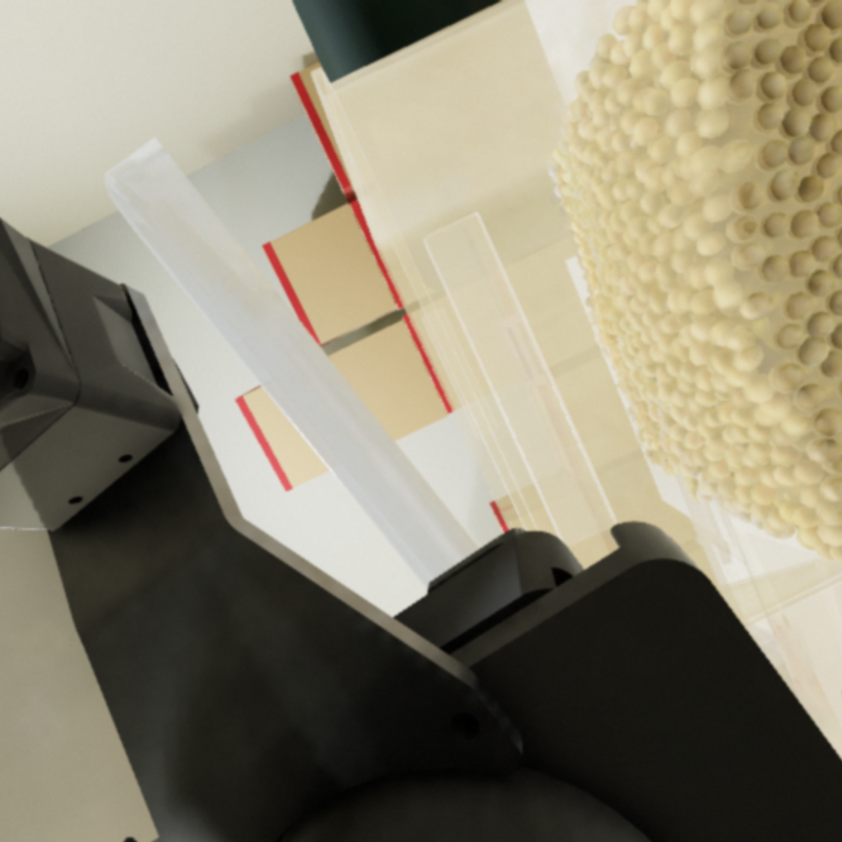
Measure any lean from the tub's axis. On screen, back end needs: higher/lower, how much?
Higher, 12.8°

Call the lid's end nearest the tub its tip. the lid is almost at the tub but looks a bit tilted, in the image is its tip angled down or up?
its tip is angled up.

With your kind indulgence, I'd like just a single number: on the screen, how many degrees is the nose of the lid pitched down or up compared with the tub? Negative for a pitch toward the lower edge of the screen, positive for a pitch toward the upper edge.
+12.8°

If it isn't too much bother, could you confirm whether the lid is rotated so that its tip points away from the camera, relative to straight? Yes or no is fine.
Yes

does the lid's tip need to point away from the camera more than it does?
no

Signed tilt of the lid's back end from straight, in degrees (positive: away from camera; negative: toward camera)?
-6.3°

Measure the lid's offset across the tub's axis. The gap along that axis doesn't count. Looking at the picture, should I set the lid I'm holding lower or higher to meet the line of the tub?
lower
